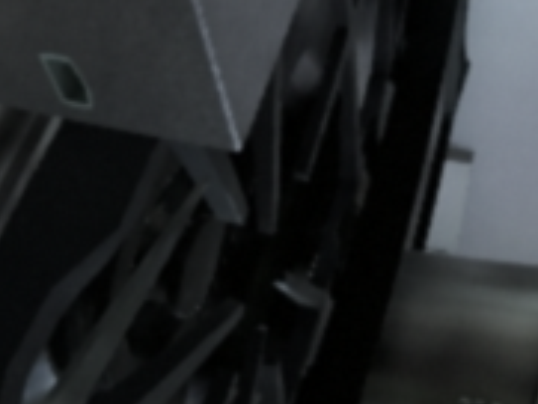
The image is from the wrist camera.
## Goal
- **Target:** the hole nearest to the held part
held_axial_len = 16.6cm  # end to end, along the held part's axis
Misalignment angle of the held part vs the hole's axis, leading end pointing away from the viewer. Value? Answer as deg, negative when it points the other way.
0
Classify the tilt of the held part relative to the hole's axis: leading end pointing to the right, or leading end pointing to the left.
Right
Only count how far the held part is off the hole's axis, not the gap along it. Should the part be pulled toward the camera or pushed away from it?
pushed
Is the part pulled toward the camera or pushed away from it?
pulled
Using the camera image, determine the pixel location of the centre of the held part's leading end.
[207, 175]
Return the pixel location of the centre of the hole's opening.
[69, 82]
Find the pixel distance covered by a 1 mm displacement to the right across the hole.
7.6
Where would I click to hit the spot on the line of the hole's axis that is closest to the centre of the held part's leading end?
[26, 157]
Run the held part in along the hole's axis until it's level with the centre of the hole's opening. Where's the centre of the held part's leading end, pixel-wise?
[244, 86]
